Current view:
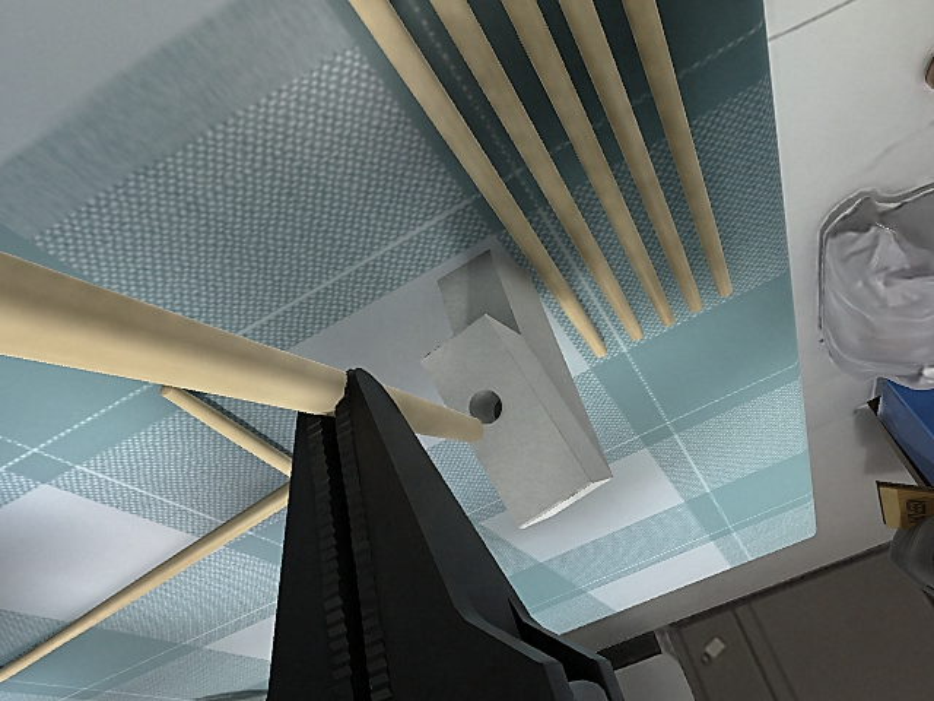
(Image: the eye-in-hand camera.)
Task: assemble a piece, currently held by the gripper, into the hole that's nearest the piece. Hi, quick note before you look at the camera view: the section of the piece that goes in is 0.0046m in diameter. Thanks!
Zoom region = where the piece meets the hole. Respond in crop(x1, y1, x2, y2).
crop(380, 320, 570, 510)
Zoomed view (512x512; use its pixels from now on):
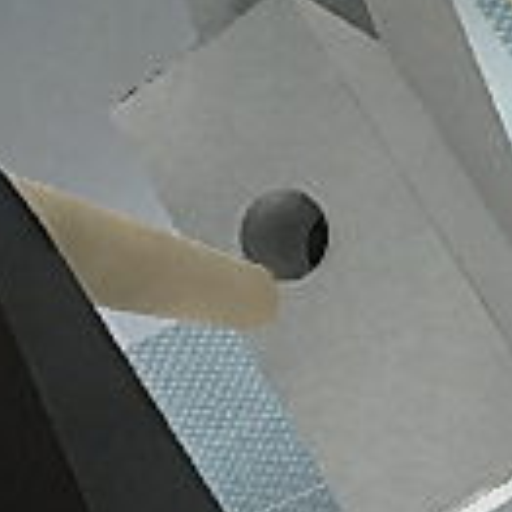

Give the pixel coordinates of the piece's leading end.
x=250, y=298

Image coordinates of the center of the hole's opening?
x=284, y=235

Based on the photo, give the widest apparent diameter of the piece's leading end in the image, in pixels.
70

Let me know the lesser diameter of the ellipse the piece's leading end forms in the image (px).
64

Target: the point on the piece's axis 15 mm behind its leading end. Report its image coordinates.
x=156, y=273

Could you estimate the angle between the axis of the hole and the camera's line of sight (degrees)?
17

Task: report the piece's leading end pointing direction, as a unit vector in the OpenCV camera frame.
[0.34, 0.19, 0.92]

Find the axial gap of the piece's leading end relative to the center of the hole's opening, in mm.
16.9

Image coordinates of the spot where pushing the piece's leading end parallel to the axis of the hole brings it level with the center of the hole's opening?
x=326, y=304

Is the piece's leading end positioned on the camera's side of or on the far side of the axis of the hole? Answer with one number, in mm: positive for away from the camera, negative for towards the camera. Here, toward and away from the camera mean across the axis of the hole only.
-3.7

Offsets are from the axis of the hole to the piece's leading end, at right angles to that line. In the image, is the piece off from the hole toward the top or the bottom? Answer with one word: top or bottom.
bottom

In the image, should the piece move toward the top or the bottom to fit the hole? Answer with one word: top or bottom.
top

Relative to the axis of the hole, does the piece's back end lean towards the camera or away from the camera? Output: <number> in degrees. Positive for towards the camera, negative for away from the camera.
-2

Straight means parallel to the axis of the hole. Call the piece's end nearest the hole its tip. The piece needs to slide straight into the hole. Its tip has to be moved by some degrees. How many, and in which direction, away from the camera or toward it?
2 degrees, away from the camera.

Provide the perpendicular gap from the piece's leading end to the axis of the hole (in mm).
5.7
